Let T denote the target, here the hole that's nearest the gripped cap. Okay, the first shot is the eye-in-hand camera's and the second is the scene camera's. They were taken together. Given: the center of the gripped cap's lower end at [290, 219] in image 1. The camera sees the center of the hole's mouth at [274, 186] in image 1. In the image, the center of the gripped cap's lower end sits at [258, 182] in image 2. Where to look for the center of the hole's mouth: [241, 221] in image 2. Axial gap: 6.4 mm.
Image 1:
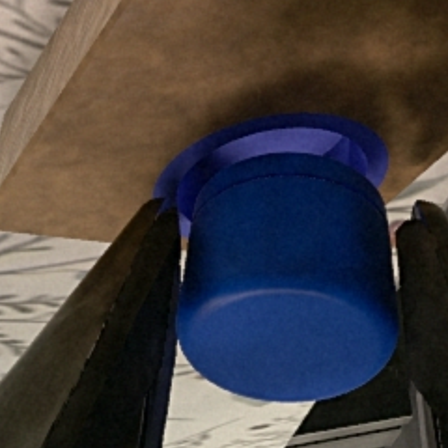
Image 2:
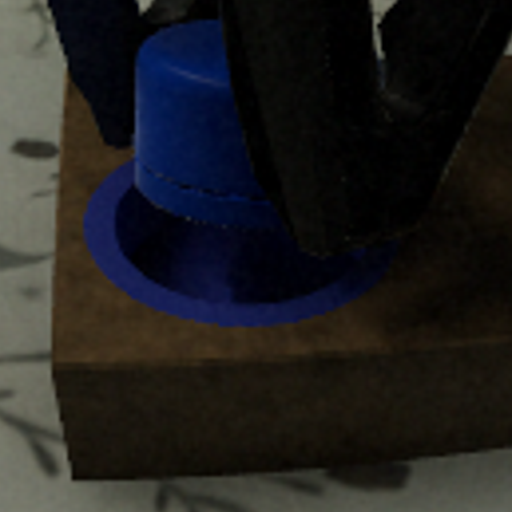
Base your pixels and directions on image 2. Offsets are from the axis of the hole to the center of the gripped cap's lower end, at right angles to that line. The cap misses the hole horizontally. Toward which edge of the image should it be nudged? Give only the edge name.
left
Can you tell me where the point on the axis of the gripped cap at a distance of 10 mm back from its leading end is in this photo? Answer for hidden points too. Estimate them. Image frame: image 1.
[288, 287]
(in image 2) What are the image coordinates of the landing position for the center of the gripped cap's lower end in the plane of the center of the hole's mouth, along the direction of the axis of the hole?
[259, 223]
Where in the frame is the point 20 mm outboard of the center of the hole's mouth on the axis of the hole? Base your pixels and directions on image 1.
[294, 328]
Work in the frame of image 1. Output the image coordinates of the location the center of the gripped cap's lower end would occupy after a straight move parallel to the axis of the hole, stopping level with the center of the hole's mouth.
[284, 179]
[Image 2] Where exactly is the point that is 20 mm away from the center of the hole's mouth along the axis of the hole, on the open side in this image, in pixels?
[239, 86]
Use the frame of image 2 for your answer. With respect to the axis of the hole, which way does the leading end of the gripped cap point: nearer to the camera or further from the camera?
Nearer
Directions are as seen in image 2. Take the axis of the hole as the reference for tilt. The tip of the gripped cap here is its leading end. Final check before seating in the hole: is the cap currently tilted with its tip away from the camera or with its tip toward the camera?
It is tilted with its tip 14.3° toward the camera.
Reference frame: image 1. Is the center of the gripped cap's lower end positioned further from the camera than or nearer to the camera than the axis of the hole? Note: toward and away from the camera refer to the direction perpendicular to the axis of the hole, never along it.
Nearer
